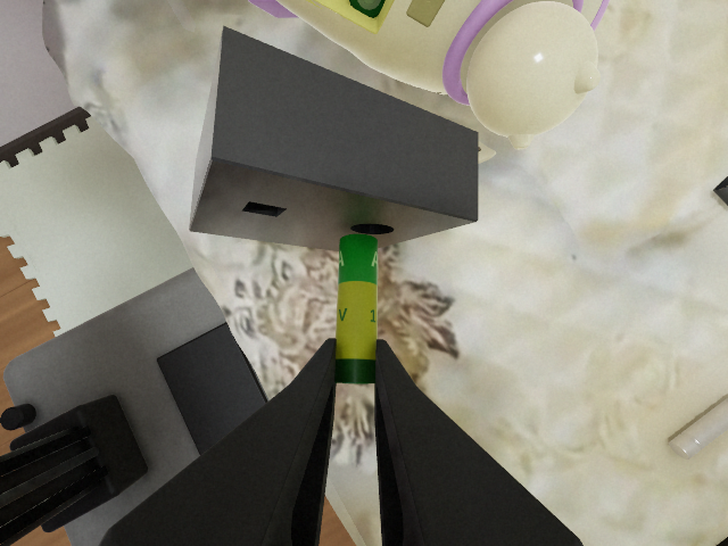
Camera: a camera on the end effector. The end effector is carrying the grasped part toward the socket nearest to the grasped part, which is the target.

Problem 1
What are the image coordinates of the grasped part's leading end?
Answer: [358, 238]

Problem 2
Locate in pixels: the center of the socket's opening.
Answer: [372, 229]

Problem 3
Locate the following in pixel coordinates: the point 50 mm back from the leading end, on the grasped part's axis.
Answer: [355, 381]

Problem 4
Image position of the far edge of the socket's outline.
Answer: [371, 234]

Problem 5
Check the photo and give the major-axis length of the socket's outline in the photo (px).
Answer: 44 px

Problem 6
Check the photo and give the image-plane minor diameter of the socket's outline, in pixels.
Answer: 11 px

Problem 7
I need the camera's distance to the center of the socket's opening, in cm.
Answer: 12.4 cm

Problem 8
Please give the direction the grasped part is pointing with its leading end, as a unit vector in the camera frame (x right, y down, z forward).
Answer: [0.02, -0.95, 0.30]

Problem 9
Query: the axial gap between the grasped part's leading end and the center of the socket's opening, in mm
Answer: 2.9 mm

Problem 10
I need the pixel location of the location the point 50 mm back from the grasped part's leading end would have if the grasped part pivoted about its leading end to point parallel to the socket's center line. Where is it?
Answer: [353, 379]

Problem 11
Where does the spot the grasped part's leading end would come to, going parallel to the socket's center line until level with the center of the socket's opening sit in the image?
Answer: [359, 230]

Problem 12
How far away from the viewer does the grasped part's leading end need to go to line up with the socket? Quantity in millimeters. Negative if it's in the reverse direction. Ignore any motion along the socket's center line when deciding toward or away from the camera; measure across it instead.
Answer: -2.0

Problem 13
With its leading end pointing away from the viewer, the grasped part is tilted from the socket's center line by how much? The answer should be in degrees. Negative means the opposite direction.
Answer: +10.7

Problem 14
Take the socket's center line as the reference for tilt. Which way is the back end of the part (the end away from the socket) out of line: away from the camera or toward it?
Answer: Toward it

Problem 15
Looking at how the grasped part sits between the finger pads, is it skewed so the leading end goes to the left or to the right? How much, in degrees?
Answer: 0.0°

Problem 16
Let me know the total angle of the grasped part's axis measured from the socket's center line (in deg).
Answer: 10.7°
